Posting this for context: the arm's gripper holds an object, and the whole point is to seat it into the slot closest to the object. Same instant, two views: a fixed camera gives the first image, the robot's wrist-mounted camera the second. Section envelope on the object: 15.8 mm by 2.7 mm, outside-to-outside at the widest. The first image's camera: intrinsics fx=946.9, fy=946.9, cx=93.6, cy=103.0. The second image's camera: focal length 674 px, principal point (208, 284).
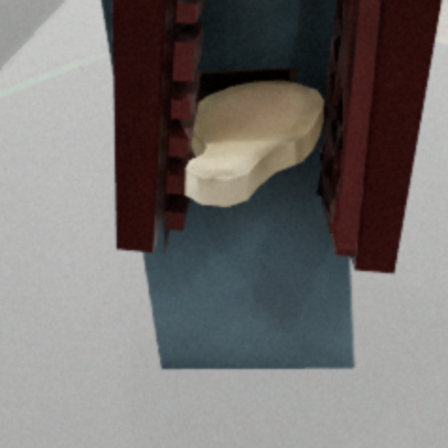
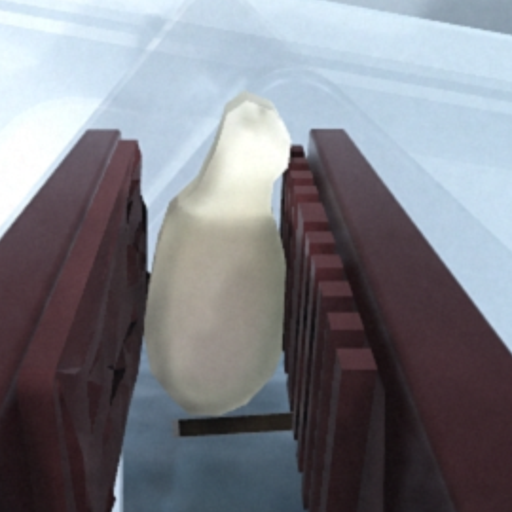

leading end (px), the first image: (264, 90)
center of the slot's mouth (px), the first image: (223, 89)
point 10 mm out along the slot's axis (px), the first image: (219, 126)
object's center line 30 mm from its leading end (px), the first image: (229, 175)
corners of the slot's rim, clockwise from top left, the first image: (154, 77), (290, 67), (292, 100), (158, 108)
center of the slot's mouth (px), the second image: (254, 423)
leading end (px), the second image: (207, 409)
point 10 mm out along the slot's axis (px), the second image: (255, 341)
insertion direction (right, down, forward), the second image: [0.01, 0.98, 0.21]
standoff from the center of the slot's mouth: 2.3 mm
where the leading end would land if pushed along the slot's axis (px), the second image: (207, 428)
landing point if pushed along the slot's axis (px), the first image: (265, 82)
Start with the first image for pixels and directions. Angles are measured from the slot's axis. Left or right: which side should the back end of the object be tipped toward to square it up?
Right
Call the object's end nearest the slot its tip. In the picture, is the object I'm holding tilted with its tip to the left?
No
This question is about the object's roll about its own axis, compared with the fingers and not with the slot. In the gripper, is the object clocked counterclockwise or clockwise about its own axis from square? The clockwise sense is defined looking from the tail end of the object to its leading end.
counterclockwise
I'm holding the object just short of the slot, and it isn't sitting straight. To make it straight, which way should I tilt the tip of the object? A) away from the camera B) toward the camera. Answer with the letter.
B
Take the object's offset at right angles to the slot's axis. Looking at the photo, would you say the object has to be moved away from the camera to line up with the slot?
Yes
